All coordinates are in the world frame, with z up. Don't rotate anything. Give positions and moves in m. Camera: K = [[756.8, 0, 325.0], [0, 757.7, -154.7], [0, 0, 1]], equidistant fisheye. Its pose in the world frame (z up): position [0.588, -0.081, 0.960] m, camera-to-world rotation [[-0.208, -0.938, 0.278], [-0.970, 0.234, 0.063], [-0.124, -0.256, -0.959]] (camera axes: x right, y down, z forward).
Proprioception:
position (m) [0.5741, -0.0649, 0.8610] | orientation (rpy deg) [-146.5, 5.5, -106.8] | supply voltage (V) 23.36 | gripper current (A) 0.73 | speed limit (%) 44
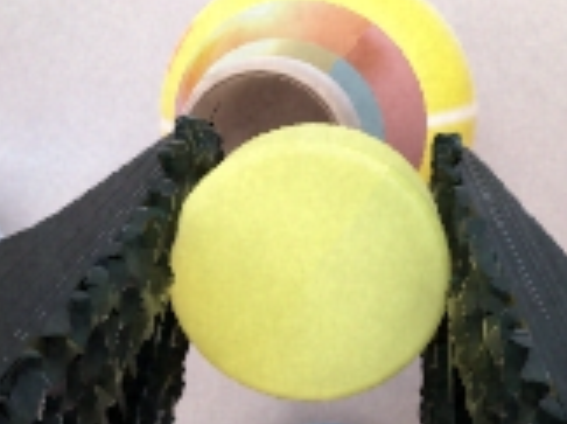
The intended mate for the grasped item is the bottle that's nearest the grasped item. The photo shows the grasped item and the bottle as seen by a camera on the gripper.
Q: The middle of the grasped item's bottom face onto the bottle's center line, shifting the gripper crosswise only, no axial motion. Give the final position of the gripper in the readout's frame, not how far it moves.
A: [0.5855, -0.0578, 0.8610]
